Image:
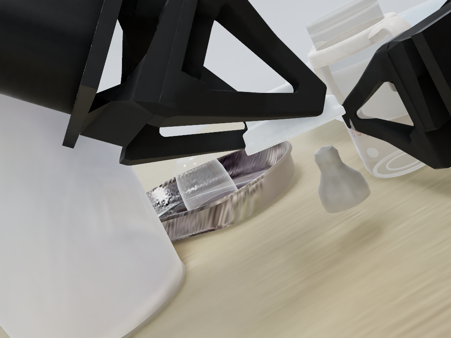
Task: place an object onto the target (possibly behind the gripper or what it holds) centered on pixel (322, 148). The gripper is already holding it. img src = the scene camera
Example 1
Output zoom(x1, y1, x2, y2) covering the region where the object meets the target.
zoom(210, 50, 350, 190)
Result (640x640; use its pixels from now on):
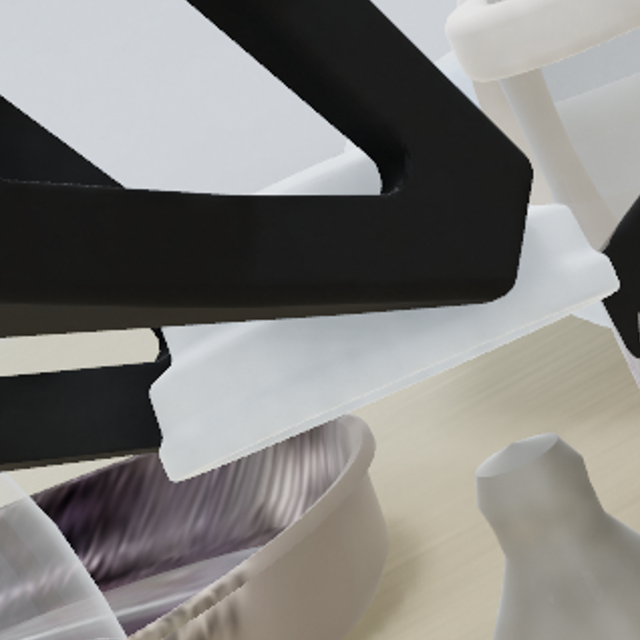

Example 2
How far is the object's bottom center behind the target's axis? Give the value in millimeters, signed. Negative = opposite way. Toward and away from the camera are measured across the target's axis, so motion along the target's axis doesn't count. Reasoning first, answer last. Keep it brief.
Bottom at [394, 388], target at [514, 449]
Gap along the axis ≈ 11.3 mm
Pushed straight on, it lands at [439, 481]
Its miss has a component of 3.1 px away from the viewer
Scale that way ≈ 2.4 px/mm
Offset = 3.1 / 2.4 = 1.3 mm
Answer: 1.3

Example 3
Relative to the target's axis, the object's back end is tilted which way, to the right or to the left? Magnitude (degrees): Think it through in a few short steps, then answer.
Bottom at [394, 388]
20 mm back along its center line: [319, 216]
If it were straight, that would be at [312, 221]
The difference has a component of 8.1 px to the right
At about 9.57 px/mm, that's 8.1 / 9.57 = 0.8 mm
Its back end leans asin(0.8 / 20) = 2° that way, so its bottom points to the left
Answer: 2° right

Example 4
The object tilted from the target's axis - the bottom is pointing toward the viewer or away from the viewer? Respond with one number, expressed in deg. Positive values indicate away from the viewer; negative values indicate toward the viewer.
-13
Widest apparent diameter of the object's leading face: 489 px
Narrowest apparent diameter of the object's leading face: 8 px
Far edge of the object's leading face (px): [397, 391]
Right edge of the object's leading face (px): [622, 289]
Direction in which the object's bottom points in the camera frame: [0.40, 0.92, -0.01]
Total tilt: 14°
